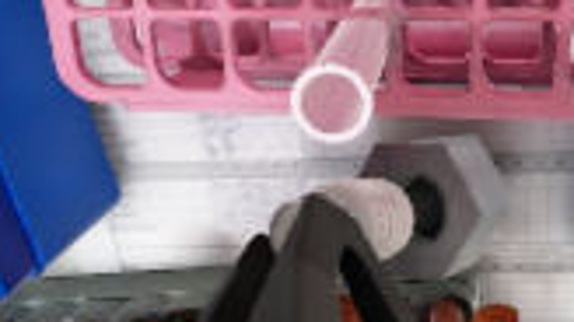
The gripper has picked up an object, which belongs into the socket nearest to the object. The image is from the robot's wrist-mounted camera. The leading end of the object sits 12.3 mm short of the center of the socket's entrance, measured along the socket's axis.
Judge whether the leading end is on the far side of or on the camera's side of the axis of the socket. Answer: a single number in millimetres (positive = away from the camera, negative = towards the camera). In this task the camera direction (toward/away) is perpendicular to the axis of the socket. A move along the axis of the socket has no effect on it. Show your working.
Leading end at [380, 217], socket at [408, 210]
Gap along the axis ≈ 12.3 mm
Pushed straight in, it lands at [396, 214]
Its miss has a component of 12.1 px away from the camera
Scale that way ≈ 3.16 px/mm
Offset = 12.1 / 3.16 = 3.8 mm
Answer: +3.8

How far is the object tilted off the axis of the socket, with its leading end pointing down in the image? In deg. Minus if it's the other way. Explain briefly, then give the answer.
Leading end at [380, 217]
10 mm back along its center line: [363, 220]
If it were straight, that would be at [365, 220]
The difference has a component of 0.2 px down in the image
At about 3.78 px/mm, that's 0.2 / 3.78 = 0.1 mm
Its back end leans asin(0.1 / 10) = 1° that way, so its leading end points up in the image
Answer: -1
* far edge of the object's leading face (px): [346, 223]
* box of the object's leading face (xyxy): [346, 178, 415, 256]
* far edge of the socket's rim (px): [372, 217]
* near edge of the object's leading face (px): [414, 210]
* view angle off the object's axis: 27°
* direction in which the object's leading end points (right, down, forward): [0.45, 0.00, 0.89]
